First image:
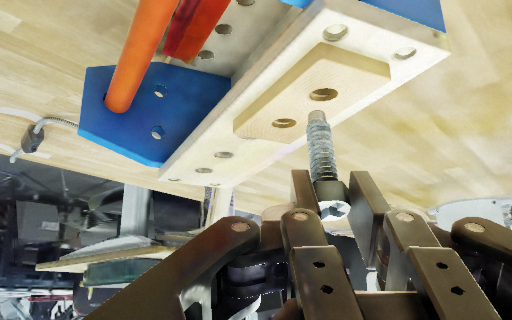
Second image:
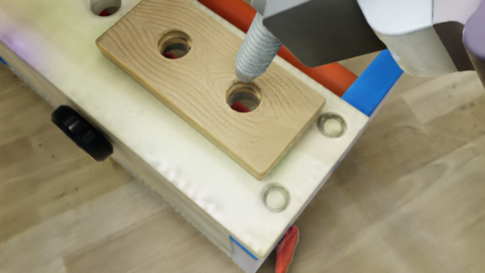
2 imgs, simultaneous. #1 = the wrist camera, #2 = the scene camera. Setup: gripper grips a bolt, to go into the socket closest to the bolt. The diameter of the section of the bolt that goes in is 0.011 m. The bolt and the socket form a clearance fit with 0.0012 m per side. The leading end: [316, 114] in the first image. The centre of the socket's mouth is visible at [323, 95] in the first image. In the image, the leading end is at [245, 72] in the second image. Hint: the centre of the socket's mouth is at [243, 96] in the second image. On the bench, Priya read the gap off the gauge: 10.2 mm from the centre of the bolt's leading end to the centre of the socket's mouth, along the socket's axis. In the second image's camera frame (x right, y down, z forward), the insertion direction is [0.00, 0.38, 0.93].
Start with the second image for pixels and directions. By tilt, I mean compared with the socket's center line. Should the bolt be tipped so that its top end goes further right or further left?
left
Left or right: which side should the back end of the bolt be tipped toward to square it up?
Left
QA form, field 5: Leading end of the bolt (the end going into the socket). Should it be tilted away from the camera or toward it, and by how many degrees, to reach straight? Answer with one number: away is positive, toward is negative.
-3°
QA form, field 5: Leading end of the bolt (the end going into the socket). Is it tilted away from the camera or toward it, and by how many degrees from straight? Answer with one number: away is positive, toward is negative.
3°
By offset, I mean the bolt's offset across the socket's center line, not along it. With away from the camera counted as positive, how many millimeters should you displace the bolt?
-4.2 mm
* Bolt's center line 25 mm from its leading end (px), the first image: [322, 158]
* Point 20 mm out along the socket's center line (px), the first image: [326, 133]
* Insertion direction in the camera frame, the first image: [-0.02, -0.94, 0.33]
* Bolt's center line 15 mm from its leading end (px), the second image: [257, 51]
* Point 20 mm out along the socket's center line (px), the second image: [243, 68]
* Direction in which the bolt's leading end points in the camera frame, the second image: [-0.25, 0.31, 0.92]
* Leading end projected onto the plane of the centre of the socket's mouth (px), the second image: [245, 86]
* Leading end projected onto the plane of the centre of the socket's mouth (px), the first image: [314, 95]
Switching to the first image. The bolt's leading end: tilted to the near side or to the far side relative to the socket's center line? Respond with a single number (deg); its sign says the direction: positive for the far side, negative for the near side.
15
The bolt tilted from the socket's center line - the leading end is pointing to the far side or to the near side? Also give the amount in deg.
15° to the far side
